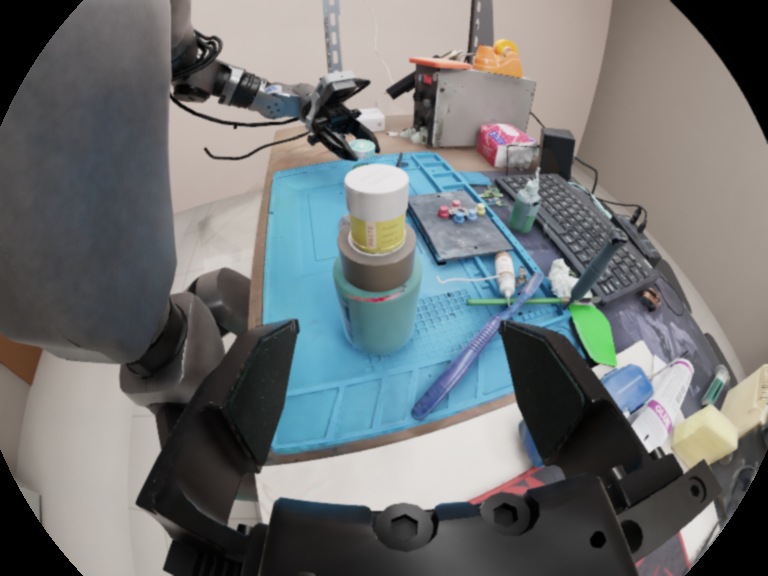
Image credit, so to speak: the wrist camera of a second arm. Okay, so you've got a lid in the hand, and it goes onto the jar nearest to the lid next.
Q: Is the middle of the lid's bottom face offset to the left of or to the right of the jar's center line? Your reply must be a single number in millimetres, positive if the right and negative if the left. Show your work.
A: Lower end at (361, 152), jar at (363, 167)
Gap along the axis ≈ 24.1 mm
Pushed straight on, it lands at (362, 167)
Its miss has a component of 1.0 px to the left
Scale that way ≈ 0.69 px/mm
Offset = 1.0 / 0.69 = 1.4 mm
Answer: -1.4
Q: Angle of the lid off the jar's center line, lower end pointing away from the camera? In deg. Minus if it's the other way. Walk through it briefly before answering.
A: If it were straight, the lid would be seen about 68° from end-on
It's seen about 61° from end-on
Its top leans 68 - 61 = 7° nearer to the camera, so its lower end points further from the camera
Answer: 7
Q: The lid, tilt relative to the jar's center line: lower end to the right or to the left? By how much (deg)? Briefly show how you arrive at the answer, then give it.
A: Lower end at (361, 152)
10 mm back along its center line: (361, 146)
If it were straight, that would be at (361, 146)
The difference has a component of 0.6 px to the right
At about 0.72 px/mm, that's 0.6 / 0.72 = 0.8 mm
Its top leans asin(0.8 / 10) = 5° that way, so its lower end points to the left
Answer: left, 5°
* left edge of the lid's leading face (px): (347, 152)
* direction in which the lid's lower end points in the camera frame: [-0.09, 0.56, 0.82]
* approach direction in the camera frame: [0.00, 0.65, 0.76]
